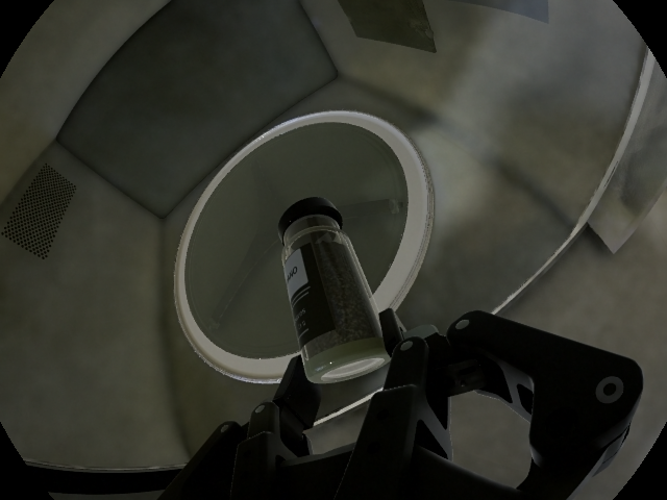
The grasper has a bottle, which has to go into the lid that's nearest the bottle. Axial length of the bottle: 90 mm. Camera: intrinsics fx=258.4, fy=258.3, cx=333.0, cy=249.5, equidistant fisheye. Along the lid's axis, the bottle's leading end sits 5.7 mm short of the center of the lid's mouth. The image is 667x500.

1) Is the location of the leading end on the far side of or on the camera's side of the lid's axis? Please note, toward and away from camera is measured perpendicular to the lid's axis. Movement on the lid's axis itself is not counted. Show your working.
Leading end at (312, 236), lid at (313, 233)
Gap along the axis ≈ 5.7 mm
Pushed straight in, it lands at (308, 230)
Its miss has a component of 4.5 px towards the camera
Scale that way ≈ 1.01 px/mm
Offset = 4.5 / 1.01 = 4.5 mm
Final answer: camera's side
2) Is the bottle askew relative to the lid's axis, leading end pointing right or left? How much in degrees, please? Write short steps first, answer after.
Leading end at (312, 236)
50 mm back along its center line: (331, 301)
If it were straight, that would be at (347, 295)
The difference has a component of 17.1 px left
At about 1.85 px/mm, that's 17.1 / 1.85 = 9.2 mm
Its back end leans asin(9.2 / 50) = 11° that way, so its leading end points right
Final answer: right, 11 degrees
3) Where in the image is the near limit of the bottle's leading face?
(300, 217)
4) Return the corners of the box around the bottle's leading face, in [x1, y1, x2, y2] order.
[283, 214, 339, 255]
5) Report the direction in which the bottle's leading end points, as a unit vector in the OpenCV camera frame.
[-0.26, -0.73, 0.63]
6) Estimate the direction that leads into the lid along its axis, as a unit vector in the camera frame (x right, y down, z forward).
[-0.43, -0.67, 0.60]
